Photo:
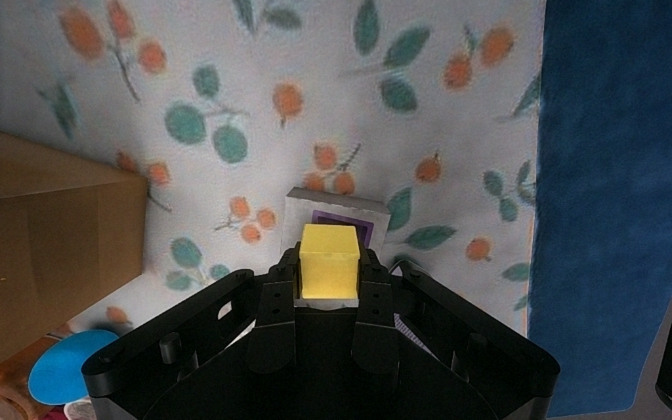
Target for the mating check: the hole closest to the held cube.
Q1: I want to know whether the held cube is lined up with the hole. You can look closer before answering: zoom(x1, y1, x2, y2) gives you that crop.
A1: zoom(280, 170, 410, 300)
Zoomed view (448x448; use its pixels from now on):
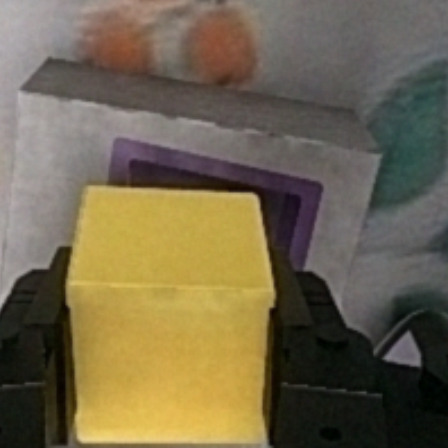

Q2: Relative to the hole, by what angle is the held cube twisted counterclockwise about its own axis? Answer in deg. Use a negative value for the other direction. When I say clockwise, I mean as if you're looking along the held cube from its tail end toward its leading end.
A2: 10

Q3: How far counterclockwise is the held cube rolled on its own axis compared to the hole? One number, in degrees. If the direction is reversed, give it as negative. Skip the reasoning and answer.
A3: 10

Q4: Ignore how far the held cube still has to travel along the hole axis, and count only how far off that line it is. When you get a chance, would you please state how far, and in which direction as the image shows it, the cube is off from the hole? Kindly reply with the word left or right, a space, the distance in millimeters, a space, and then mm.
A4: left 6.5 mm

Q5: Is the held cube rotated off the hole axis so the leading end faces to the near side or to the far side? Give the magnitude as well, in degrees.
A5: 6° to the near side

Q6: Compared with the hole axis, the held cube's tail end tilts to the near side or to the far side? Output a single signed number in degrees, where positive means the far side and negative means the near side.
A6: 6

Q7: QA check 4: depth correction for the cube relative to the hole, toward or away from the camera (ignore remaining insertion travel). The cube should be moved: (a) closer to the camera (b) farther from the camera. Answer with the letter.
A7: b

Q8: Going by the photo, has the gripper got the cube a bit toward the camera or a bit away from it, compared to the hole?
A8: A bit toward the camera, 4.9 mm.

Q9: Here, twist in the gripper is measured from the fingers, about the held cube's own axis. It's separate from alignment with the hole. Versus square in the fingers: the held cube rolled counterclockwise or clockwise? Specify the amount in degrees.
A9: 1° counterclockwise

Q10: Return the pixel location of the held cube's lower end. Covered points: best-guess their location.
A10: x=173, y=261

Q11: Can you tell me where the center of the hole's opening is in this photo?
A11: x=201, y=255

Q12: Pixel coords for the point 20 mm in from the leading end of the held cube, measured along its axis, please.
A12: x=171, y=320

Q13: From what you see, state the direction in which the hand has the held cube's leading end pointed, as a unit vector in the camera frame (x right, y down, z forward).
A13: [-0.01, -0.42, 0.91]

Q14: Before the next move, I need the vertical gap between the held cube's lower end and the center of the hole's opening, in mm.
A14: 12.6

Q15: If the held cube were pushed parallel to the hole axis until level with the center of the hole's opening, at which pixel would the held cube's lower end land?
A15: x=175, y=235

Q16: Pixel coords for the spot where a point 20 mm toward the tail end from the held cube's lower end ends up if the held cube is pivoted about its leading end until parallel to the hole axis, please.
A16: x=169, y=310
